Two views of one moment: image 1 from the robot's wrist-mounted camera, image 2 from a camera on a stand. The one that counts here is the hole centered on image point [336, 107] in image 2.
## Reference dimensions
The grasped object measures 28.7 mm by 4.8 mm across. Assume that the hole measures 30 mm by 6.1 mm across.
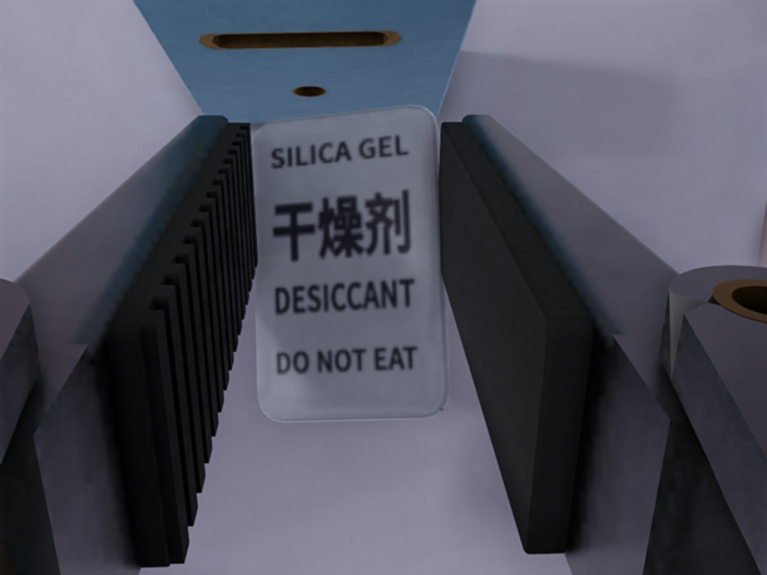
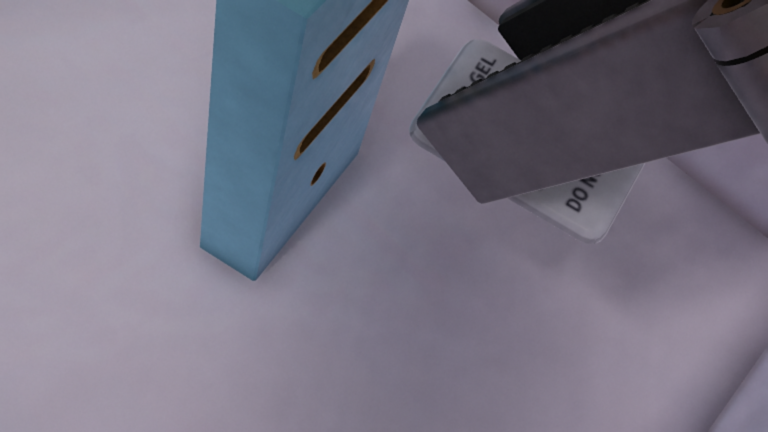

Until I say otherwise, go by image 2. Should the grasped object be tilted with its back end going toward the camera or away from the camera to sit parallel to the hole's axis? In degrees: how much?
0 deg

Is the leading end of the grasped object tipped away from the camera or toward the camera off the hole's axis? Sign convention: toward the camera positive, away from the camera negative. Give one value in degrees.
0
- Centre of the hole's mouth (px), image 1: (300, 40)
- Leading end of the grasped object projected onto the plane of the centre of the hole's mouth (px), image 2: (366, 40)
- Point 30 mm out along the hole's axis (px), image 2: (451, 177)
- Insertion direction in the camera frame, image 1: [-0.03, -1.00, 0.09]

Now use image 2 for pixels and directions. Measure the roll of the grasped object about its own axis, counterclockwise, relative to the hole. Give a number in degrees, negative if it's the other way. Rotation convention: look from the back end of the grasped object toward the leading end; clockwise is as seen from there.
16

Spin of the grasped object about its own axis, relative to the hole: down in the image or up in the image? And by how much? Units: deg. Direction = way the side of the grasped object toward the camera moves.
Down, 16 deg

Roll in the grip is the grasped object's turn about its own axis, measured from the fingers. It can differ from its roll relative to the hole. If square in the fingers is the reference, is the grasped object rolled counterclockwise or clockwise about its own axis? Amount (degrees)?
Counterclockwise, 17 deg
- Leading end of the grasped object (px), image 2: (437, 83)
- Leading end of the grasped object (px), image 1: (341, 112)

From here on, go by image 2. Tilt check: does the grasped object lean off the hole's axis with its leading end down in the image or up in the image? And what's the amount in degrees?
Down, 1 deg

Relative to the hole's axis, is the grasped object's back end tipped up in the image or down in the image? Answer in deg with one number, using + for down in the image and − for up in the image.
-1
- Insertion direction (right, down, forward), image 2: [-0.84, -0.53, 0.11]
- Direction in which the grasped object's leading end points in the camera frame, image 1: [-0.04, -0.99, 0.10]

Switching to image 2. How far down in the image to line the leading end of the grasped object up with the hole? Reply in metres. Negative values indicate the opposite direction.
0.016
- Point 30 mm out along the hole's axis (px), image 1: (305, 215)
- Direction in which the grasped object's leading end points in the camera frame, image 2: [-0.85, -0.52, 0.11]

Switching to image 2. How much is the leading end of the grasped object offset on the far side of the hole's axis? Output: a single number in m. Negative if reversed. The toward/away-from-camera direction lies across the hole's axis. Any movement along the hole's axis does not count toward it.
-0.008

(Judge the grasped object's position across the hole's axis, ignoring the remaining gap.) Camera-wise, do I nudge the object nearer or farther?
farther

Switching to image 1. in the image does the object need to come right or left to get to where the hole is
left

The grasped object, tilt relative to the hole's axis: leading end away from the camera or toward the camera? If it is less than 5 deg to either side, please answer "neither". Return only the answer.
neither

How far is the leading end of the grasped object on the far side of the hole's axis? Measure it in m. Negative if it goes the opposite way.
-0.016

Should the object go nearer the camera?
No
